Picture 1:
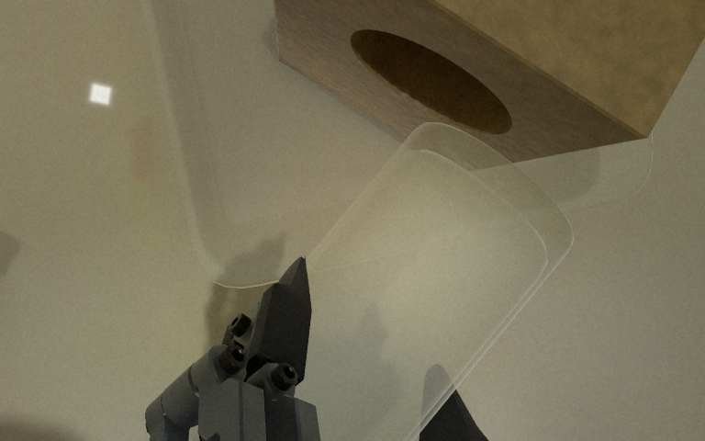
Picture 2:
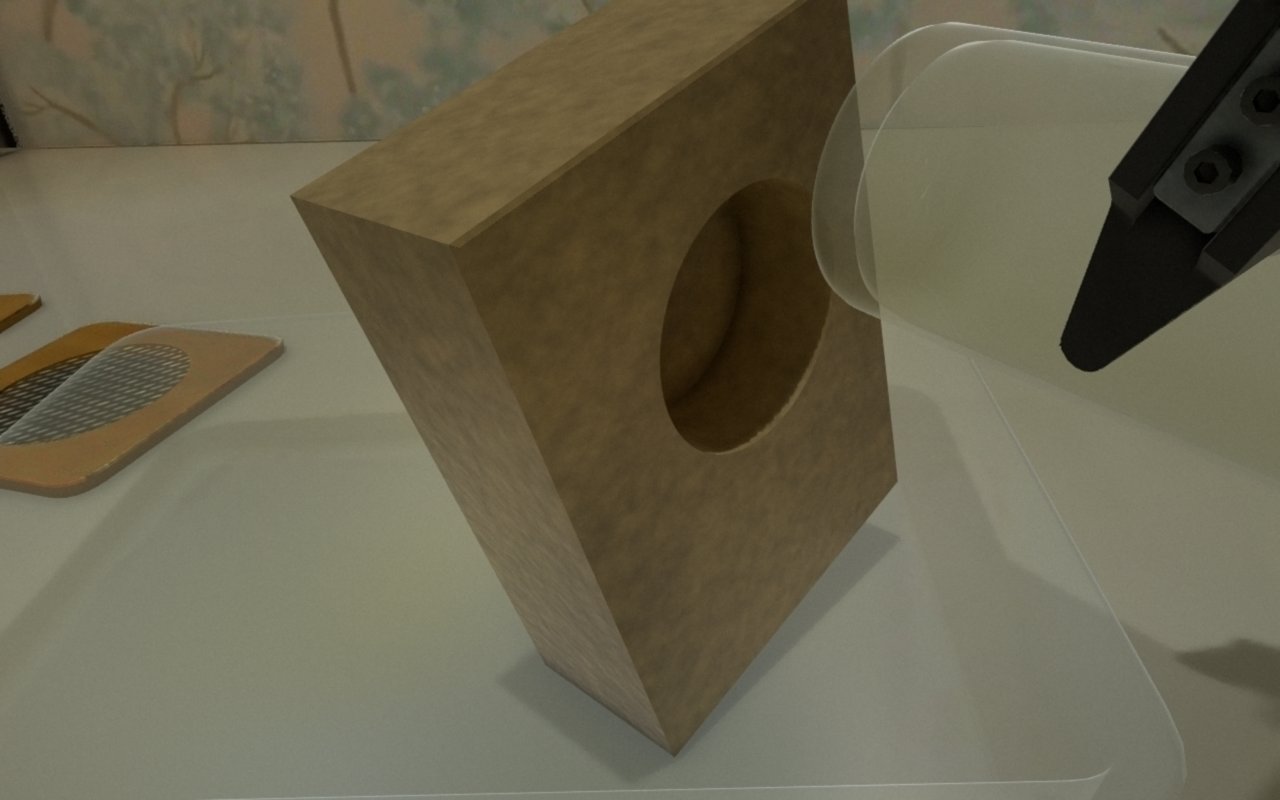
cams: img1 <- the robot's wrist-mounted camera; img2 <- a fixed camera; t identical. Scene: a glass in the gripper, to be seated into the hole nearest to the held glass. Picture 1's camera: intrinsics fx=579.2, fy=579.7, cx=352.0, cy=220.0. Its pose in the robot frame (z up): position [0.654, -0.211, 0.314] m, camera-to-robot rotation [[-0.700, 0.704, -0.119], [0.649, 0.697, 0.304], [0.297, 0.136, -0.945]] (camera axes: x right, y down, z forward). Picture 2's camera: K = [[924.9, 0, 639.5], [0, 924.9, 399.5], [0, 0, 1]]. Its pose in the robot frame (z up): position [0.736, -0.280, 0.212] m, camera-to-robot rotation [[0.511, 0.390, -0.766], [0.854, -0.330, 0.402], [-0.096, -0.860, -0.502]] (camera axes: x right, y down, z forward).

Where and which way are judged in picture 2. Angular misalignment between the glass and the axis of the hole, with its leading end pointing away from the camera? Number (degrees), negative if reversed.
7
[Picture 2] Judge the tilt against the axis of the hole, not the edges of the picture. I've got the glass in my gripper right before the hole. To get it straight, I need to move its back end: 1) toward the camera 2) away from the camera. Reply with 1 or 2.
2
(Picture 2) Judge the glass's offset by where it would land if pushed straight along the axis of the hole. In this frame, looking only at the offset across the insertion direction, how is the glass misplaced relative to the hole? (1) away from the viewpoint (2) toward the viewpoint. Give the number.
1
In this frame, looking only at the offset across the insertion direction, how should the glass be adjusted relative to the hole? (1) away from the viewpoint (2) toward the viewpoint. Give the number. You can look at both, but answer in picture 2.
2
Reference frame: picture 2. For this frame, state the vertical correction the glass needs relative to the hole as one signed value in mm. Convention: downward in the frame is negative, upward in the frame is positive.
-40 mm
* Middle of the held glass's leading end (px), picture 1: [497, 180]
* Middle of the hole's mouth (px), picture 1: [429, 85]
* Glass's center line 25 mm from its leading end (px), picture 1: [448, 239]
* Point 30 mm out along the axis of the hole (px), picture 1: [387, 156]
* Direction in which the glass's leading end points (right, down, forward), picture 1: [0.64, -0.77, 0.03]
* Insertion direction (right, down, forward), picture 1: [0.50, -0.86, 0.03]
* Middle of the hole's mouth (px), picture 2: [755, 321]
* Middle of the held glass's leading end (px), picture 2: [902, 171]
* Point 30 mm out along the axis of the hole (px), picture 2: [866, 354]
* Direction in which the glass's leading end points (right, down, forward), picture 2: [-0.61, -0.40, 0.69]
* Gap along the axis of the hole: 22 mm
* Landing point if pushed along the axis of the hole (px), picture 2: [817, 159]
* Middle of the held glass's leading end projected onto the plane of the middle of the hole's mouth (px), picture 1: [530, 121]
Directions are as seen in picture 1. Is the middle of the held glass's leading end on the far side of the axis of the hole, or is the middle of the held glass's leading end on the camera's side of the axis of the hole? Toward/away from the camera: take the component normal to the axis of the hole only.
Camera's side
